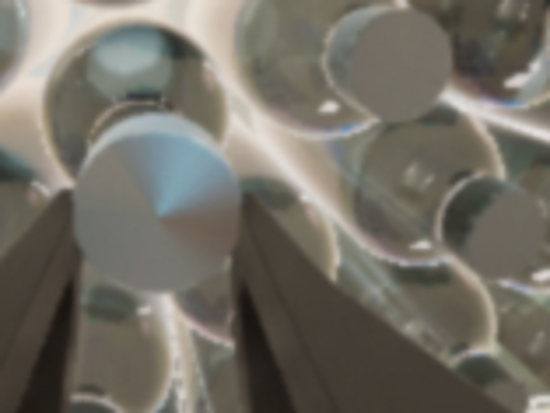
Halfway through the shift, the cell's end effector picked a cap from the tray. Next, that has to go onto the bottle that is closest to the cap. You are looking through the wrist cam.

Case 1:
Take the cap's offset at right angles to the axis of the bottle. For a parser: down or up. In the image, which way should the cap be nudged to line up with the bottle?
down
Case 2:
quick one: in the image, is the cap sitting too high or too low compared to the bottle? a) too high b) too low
a
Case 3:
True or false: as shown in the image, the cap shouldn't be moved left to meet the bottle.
False
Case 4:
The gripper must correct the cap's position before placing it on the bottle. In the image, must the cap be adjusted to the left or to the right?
To the left
